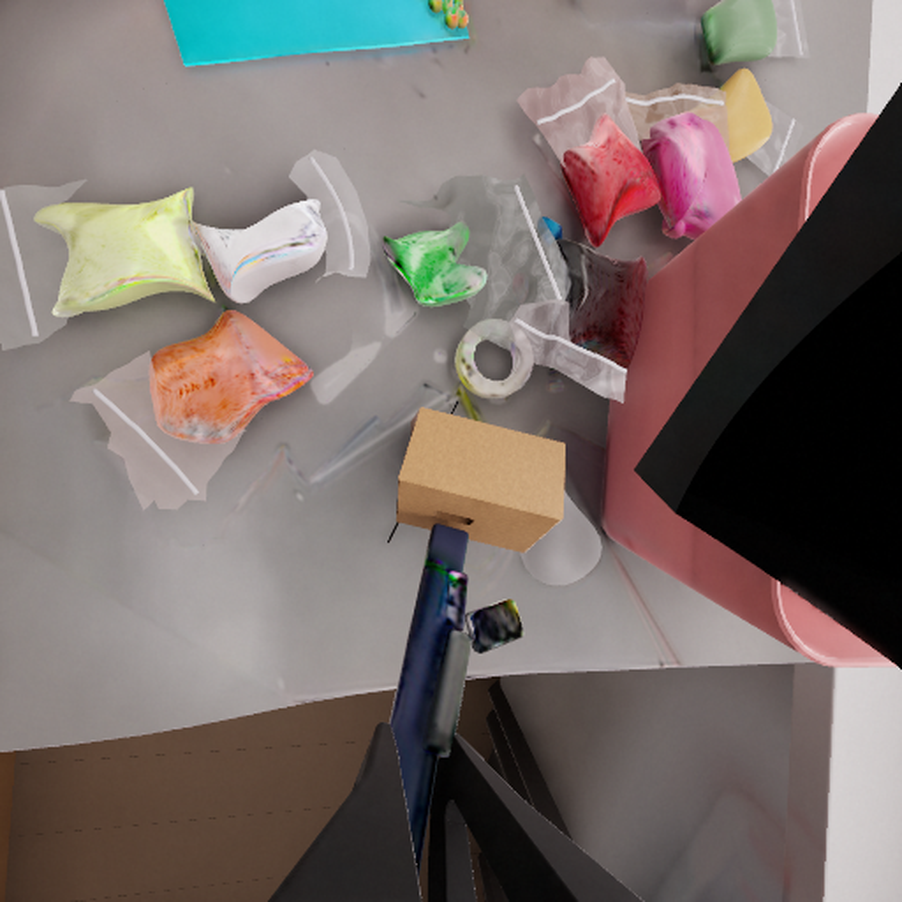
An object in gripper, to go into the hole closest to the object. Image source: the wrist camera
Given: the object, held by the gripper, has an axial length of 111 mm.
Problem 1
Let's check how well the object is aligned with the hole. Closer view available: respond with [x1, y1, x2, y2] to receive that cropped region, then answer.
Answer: [350, 470, 550, 670]
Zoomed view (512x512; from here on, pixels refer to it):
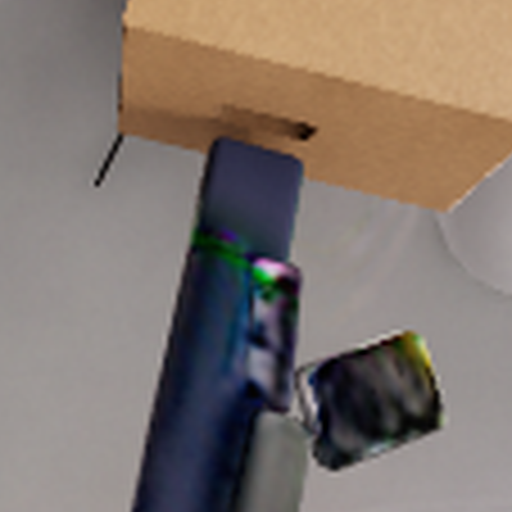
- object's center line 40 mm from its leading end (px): (195, 452)
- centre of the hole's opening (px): (264, 122)
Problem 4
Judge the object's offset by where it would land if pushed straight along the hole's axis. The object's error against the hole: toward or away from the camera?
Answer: Away
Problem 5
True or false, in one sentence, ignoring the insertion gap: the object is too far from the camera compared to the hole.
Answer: True, it is too far from the camera.
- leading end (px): (258, 149)
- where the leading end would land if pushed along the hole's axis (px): (261, 130)
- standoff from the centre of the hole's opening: 3.0 mm
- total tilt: 3.0°
